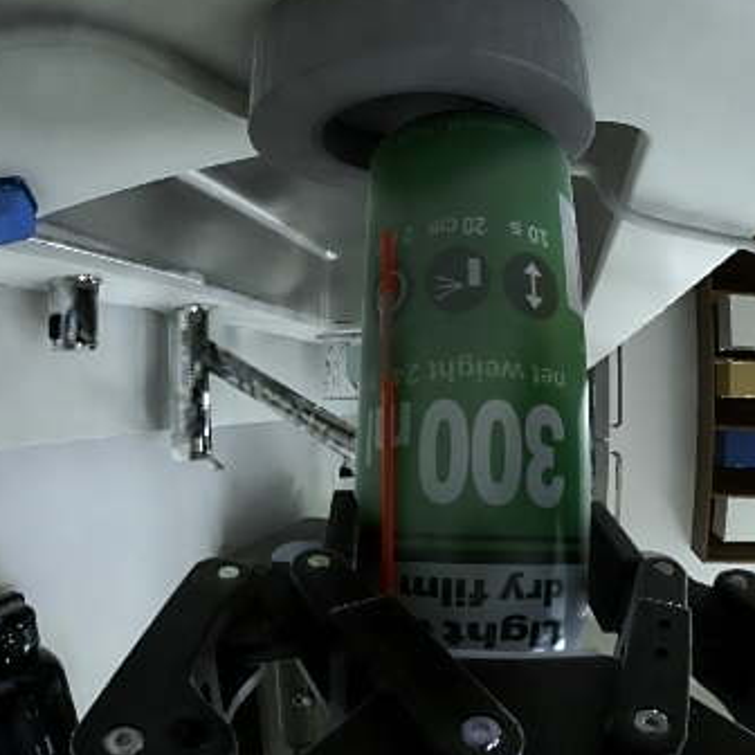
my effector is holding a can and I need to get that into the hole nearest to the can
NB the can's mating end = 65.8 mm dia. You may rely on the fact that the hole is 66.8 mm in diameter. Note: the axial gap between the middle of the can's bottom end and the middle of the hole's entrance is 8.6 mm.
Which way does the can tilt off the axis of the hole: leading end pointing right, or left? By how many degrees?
Right, 1°
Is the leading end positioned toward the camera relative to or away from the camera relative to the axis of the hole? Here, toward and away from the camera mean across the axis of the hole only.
Away
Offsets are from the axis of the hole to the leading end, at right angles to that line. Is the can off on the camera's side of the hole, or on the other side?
the other side
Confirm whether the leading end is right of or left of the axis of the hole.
Right
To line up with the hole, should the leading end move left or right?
Left
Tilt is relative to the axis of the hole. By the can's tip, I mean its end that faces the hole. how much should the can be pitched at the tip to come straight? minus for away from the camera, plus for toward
+14°
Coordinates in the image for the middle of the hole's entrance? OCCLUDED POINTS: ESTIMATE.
[422, 139]
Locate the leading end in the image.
[469, 166]
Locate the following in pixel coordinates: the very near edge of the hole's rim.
[415, 91]
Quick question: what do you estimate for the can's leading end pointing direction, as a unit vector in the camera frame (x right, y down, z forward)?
[0.04, -0.99, 0.13]
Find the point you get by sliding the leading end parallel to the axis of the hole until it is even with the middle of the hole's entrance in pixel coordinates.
[468, 144]
